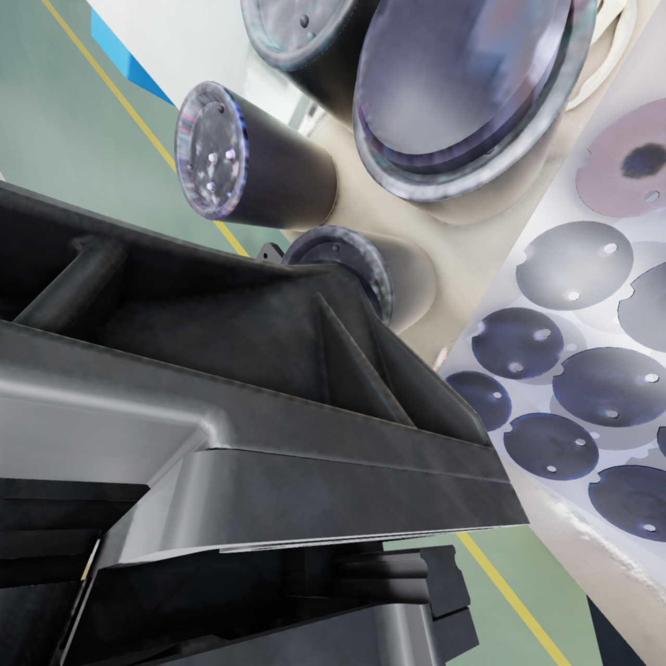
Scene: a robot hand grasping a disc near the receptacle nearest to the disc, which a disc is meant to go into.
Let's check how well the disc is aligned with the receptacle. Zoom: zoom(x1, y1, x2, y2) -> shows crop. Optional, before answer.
zoom(240, 180, 480, 420)
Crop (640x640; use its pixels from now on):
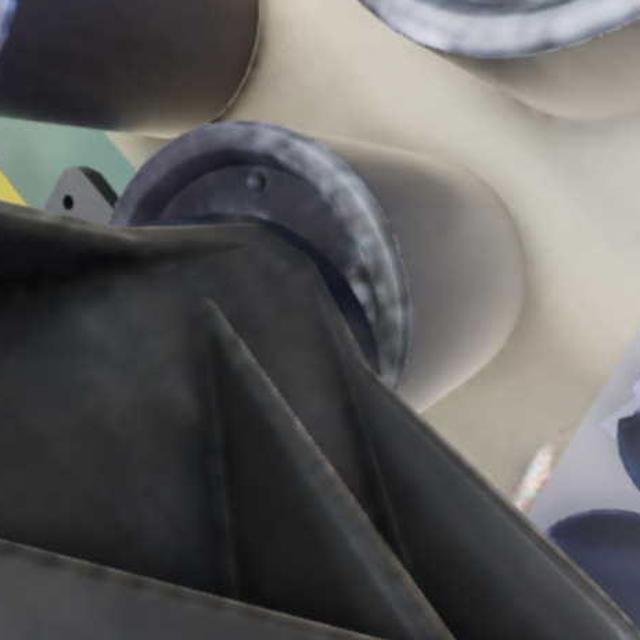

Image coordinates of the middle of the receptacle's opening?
(226, 320)

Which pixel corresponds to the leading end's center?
(231, 373)

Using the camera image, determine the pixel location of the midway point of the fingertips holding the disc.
(168, 362)

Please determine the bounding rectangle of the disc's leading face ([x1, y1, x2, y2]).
[109, 212, 380, 516]

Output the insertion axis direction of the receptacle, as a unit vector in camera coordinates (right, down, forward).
[0.54, -0.23, 0.81]

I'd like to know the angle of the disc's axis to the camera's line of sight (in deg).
35

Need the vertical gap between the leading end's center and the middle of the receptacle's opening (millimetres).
6

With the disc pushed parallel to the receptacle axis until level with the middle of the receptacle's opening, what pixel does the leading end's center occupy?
(247, 368)

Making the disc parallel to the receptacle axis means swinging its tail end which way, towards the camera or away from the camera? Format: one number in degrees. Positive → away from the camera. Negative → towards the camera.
+3

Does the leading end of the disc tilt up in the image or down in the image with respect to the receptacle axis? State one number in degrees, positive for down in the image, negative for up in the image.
-5

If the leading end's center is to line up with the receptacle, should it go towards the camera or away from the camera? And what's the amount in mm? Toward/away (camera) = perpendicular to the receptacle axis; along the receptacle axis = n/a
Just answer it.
2 mm away

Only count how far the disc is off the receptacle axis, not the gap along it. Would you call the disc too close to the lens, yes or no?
Yes
